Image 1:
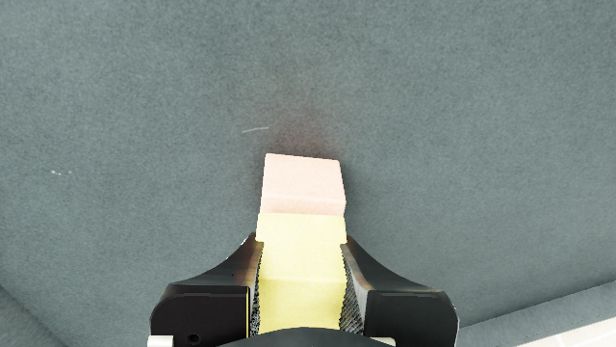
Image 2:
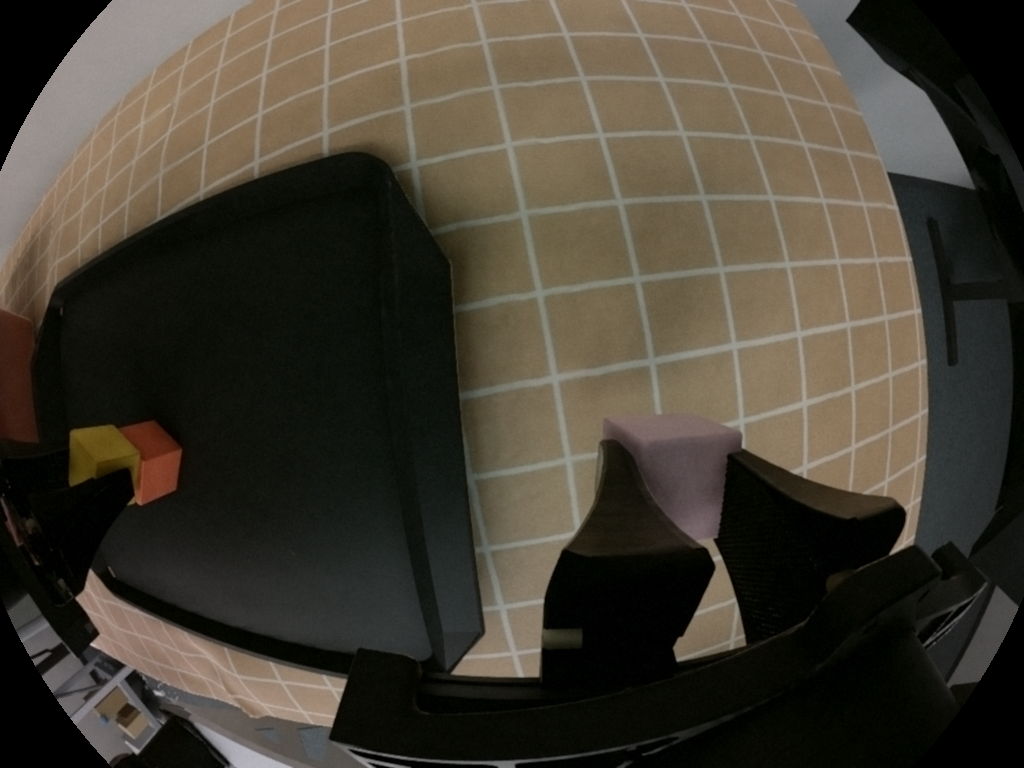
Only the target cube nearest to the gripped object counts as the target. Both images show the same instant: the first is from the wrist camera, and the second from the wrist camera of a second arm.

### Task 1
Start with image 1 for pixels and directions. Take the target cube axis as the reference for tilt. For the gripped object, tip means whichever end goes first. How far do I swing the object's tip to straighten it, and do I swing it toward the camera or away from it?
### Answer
6°, away from the camera

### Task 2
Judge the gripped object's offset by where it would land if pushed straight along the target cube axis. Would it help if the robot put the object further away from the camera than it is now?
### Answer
No

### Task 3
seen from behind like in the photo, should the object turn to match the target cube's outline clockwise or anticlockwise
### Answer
clockwise

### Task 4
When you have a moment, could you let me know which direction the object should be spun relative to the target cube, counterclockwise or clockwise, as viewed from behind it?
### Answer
Clockwise

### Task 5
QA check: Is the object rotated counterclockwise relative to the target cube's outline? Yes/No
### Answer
Yes
